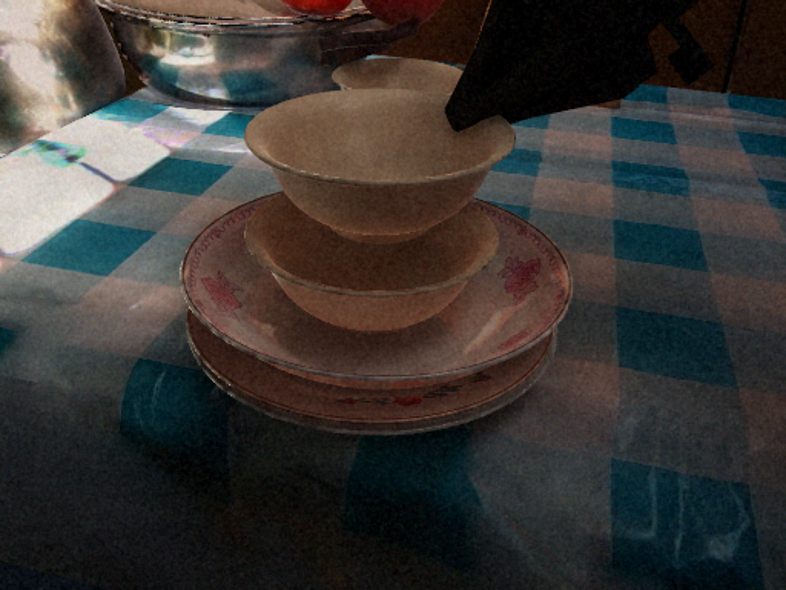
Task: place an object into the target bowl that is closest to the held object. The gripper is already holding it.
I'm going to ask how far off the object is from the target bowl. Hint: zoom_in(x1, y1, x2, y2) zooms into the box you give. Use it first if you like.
zoom_in(170, 0, 630, 460)
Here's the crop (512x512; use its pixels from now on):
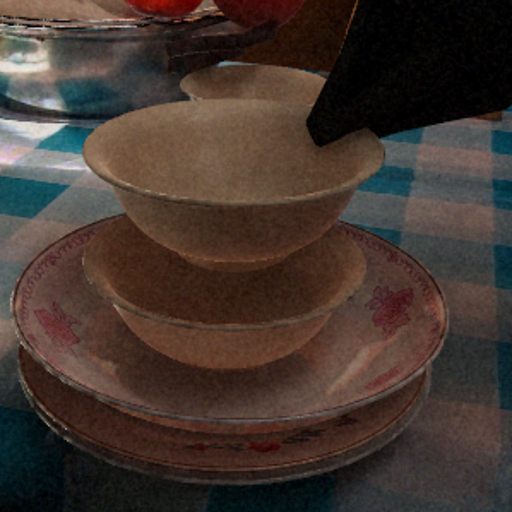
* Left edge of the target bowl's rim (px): (95, 249)
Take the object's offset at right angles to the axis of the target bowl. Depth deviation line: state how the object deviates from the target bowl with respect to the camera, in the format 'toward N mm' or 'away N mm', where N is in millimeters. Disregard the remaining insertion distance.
away 3 mm
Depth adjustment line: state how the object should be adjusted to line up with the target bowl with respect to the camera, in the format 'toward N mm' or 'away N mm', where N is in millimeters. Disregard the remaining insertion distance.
toward 3 mm
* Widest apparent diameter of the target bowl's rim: 261 px
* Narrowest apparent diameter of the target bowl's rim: 122 px
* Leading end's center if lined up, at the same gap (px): (226, 247)
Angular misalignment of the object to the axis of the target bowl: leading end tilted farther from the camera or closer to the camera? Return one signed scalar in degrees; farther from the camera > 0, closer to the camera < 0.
0
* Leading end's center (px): (233, 244)
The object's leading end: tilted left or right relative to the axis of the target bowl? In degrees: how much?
Right, 1°
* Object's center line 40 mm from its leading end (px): (234, 150)
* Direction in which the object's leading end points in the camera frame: [-0.01, 0.84, 0.54]
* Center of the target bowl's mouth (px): (226, 254)
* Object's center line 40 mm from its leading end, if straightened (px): (236, 150)
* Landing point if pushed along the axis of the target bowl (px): (233, 250)
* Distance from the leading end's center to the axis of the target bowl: 4 mm
